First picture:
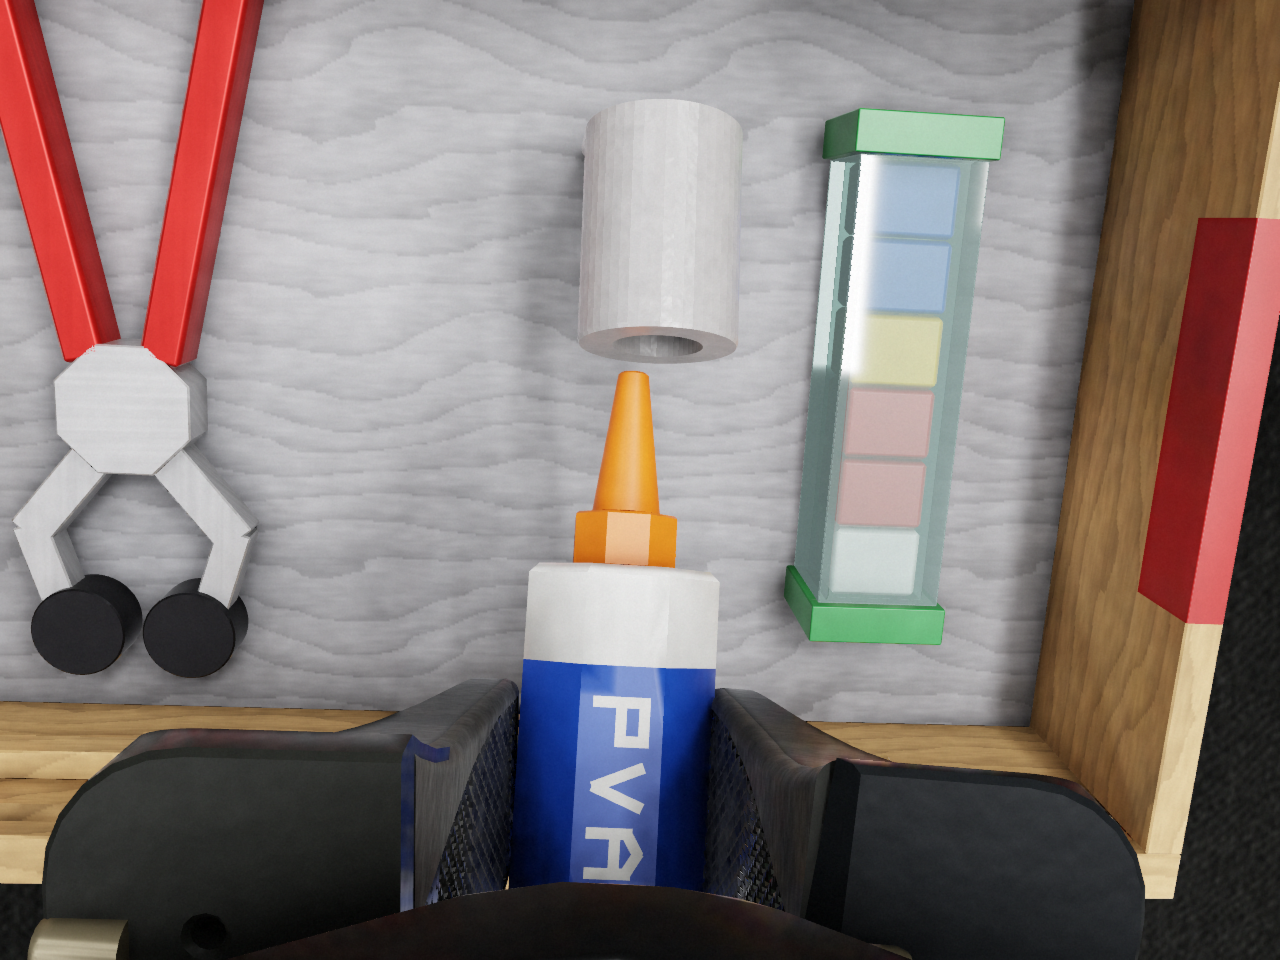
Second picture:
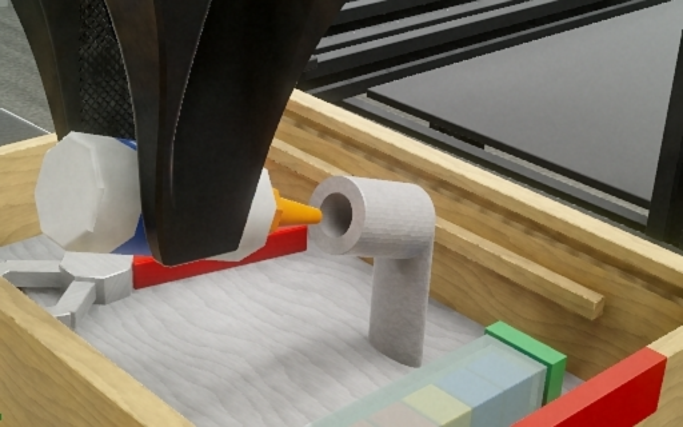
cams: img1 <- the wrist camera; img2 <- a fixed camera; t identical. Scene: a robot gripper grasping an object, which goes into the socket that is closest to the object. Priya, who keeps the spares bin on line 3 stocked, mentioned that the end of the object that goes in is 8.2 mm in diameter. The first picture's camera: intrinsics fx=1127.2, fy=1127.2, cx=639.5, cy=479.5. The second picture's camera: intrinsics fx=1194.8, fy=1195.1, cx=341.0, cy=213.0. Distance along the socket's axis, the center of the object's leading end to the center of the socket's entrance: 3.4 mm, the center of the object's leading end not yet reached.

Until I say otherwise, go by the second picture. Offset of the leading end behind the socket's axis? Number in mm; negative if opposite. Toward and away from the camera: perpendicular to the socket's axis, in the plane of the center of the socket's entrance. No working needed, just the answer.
3.3

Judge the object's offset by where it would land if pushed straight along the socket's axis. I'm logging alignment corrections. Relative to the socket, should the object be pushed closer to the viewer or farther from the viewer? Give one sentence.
It should be pushed closer to the viewer.

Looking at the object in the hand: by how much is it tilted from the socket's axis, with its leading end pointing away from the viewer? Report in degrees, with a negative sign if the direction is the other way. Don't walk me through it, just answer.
-1

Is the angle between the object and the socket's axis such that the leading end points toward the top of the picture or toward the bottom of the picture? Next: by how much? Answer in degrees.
1° down

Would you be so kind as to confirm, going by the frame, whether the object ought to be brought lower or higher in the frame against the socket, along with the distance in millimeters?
Higher, 0.8 mm

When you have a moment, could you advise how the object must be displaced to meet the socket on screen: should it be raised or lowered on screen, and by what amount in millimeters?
Raised, 0.8 mm
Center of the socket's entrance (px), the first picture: (657, 346)
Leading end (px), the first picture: (633, 373)
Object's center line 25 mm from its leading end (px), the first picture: (623, 561)
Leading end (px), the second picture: (317, 216)
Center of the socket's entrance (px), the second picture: (335, 215)
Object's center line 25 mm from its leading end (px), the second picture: (246, 209)
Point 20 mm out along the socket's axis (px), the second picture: (281, 210)
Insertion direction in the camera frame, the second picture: [0.67, 0.06, 0.74]
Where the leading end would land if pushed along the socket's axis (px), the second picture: (326, 217)
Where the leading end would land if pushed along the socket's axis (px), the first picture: (634, 348)

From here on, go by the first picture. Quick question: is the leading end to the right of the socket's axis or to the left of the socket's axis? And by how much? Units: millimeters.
3.0 mm left

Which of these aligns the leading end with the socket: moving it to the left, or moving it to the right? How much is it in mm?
3.0 mm right
